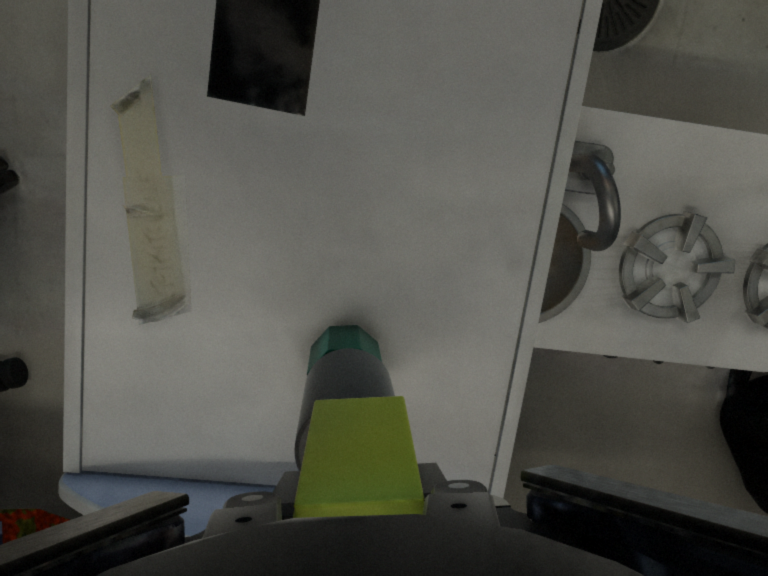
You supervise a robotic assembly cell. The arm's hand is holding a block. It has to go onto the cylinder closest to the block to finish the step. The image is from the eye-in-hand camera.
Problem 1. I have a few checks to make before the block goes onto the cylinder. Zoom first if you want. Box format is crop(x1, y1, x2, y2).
crop(240, 216, 600, 576)
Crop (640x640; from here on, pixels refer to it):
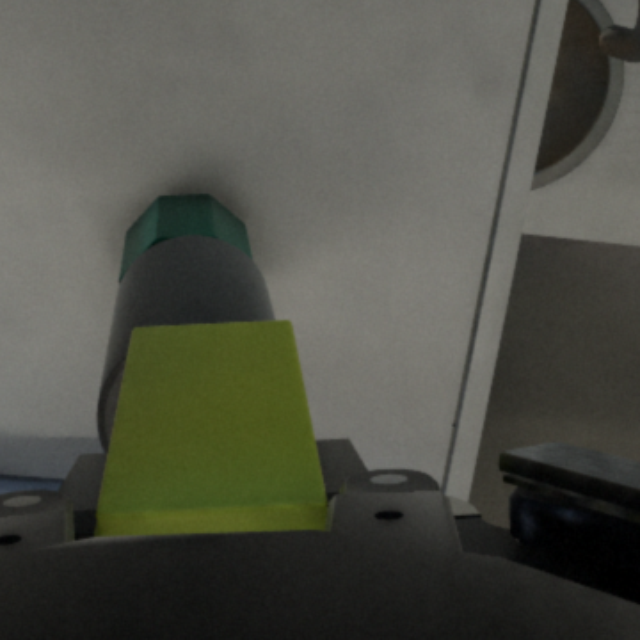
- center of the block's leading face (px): (215, 396)
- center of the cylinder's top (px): (196, 418)
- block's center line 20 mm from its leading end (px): (215, 451)
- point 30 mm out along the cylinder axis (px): (199, 499)
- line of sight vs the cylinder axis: 29°
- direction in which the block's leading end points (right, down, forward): [-0.04, -0.20, 0.98]
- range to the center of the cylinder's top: 23.0 cm
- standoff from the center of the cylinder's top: 28.6 mm
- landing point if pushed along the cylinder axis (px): (210, 331)
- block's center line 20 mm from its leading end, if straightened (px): (220, 455)

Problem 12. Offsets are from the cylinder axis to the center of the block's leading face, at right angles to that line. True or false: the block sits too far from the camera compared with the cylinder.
False

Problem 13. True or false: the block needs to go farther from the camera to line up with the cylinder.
True

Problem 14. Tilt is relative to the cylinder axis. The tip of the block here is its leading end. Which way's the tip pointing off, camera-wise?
Away from the camera.

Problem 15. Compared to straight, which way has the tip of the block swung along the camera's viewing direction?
Away from the camera

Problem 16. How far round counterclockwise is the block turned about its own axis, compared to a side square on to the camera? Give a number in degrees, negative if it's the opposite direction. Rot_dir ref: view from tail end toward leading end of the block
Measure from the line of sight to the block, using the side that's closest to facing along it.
2
